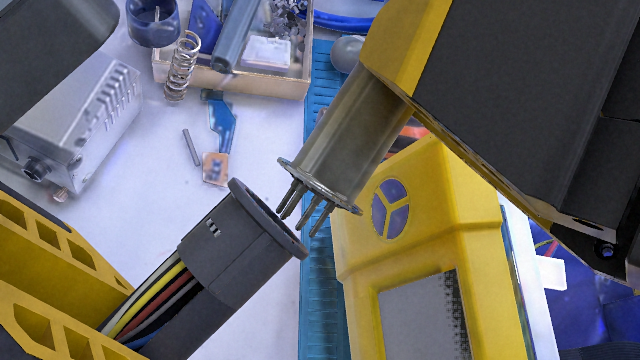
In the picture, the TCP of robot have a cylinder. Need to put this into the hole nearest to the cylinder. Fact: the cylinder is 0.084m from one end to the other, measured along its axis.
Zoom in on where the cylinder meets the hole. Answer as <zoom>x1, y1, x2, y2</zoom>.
<zoom>210, 20, 510, 320</zoom>
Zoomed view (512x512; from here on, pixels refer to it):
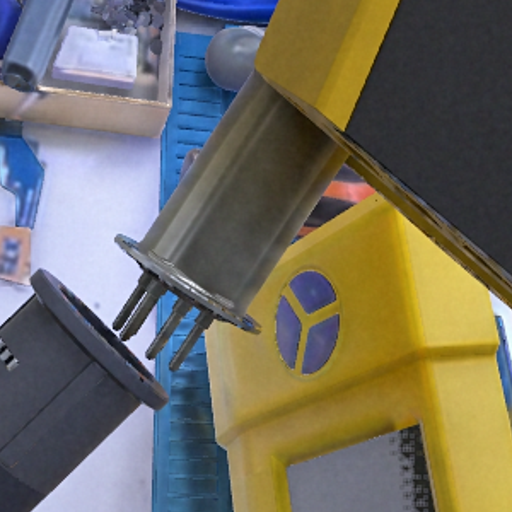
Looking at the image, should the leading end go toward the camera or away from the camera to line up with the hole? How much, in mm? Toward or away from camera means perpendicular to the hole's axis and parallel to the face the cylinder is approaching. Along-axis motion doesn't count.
Unclear from this view: somewhere between 9.0 mm toward and 8.0 mm away. A closer look or another angle would help.
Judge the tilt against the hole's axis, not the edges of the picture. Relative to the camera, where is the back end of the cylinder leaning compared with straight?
Toward the camera
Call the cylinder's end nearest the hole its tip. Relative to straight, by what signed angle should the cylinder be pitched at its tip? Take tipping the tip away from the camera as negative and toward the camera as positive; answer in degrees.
+6°
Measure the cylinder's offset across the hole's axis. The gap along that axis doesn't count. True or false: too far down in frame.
True
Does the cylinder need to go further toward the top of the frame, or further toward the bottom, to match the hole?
Further toward the top
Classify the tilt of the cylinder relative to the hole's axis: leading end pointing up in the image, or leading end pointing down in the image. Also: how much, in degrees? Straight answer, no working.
12° down
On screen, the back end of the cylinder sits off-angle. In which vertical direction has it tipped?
Up
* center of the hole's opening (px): (105, 333)
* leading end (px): (144, 350)
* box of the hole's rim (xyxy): [60, 286, 151, 380]
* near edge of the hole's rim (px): (101, 335)
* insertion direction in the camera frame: [-0.72, 0.70, -0.03]
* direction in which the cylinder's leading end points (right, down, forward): [-0.55, 0.83, 0.06]
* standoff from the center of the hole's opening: 2.4 mm
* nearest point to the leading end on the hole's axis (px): (116, 323)
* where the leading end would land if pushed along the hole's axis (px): (134, 360)
